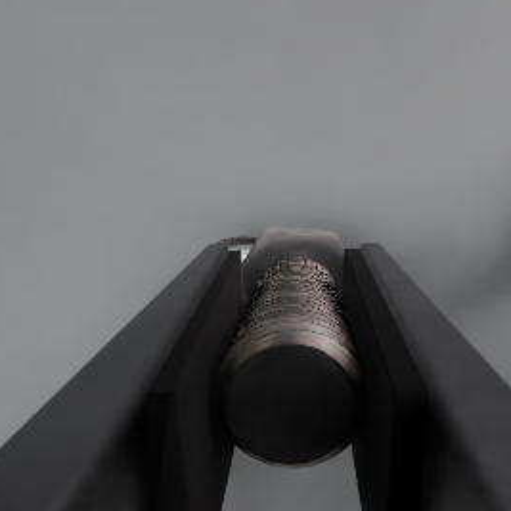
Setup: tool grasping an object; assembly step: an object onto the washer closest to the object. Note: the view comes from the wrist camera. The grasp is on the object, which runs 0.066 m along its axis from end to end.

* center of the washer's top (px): (243, 304)
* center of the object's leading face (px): (297, 286)
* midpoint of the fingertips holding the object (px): (295, 317)
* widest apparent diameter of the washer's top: 137 px
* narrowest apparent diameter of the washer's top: 134 px
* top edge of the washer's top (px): (242, 235)
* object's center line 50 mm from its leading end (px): (293, 357)
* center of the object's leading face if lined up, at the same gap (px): (240, 306)
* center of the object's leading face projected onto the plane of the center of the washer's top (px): (298, 285)
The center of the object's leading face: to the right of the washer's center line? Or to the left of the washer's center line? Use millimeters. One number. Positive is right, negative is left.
15
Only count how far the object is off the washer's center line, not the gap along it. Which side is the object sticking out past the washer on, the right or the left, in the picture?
right
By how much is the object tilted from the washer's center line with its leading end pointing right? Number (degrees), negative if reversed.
-4.1
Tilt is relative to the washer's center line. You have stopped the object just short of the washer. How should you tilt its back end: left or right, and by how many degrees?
Left, 4.1°
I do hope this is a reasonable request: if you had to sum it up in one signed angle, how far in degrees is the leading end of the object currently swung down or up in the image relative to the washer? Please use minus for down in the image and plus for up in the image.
+10.5°
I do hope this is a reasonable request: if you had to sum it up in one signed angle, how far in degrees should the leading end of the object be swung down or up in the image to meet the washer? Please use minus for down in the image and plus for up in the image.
-10.5°
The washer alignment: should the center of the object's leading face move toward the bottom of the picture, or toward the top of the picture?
down
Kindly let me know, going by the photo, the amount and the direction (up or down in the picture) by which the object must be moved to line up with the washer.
Down, 5 mm
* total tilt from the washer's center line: 11.3°
